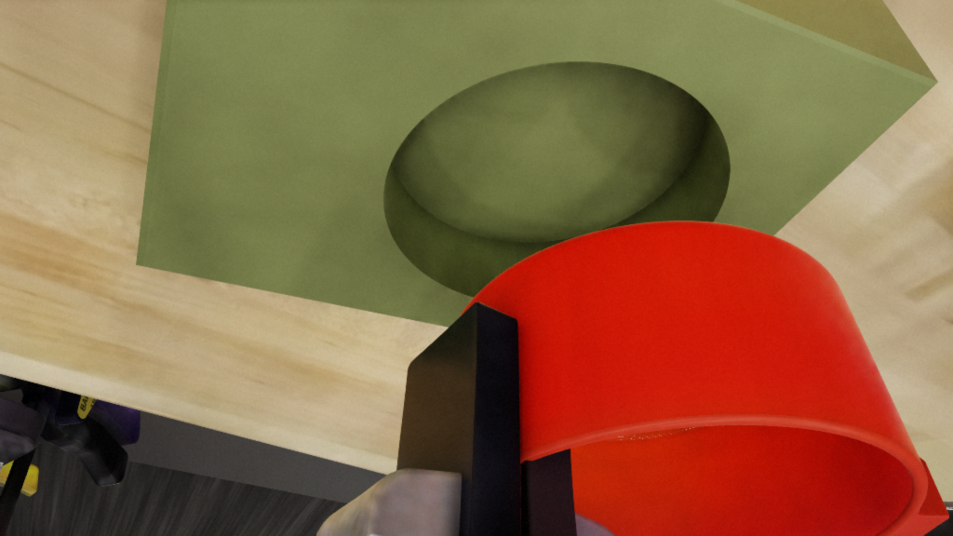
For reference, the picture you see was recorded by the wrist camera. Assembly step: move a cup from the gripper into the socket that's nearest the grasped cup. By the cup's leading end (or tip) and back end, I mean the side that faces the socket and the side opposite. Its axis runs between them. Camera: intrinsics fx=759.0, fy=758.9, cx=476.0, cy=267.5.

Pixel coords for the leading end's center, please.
(637, 343)
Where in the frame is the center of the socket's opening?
(555, 205)
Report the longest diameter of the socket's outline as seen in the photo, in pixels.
349
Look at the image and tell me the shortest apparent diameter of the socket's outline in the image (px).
240
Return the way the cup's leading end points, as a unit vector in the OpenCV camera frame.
[-0.02, -0.77, 0.63]
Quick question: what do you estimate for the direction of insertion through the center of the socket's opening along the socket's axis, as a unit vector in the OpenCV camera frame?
[-0.04, -0.78, 0.63]
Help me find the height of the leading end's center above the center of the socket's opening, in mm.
36
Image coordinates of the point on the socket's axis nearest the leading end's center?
(576, 346)
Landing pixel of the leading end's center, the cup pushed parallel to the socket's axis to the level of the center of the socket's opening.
(608, 202)
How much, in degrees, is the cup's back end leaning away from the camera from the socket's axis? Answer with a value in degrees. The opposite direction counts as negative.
-1
